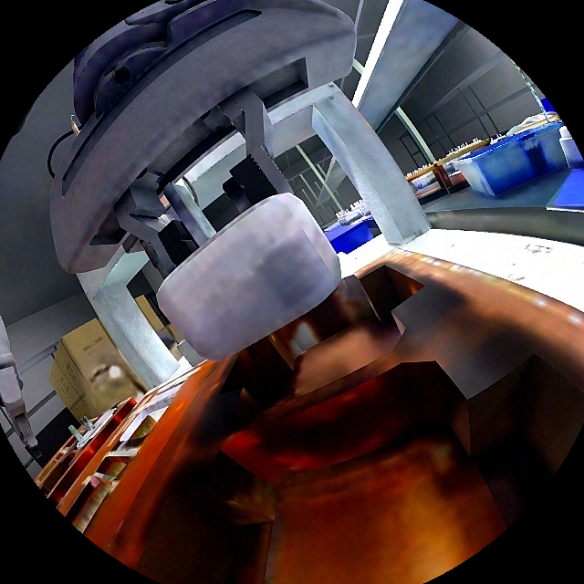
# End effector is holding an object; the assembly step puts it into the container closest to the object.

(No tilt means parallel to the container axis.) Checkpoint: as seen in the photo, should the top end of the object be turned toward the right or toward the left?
right

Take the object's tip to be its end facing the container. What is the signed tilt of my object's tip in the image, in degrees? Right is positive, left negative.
1.9°

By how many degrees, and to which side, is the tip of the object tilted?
1.9° to the right

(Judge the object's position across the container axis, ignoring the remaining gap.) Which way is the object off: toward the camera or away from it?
Away from the camera, 2.3 mm.

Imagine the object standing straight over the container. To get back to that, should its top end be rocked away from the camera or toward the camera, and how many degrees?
Away from the camera, 4.4 degrees.

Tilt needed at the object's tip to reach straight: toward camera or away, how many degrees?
Toward, 4.4°

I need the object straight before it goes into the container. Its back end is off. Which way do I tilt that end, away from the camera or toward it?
Away from the camera.

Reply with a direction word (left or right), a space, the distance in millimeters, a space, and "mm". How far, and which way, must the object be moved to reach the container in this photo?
right 3.4 mm

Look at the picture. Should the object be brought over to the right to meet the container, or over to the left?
right
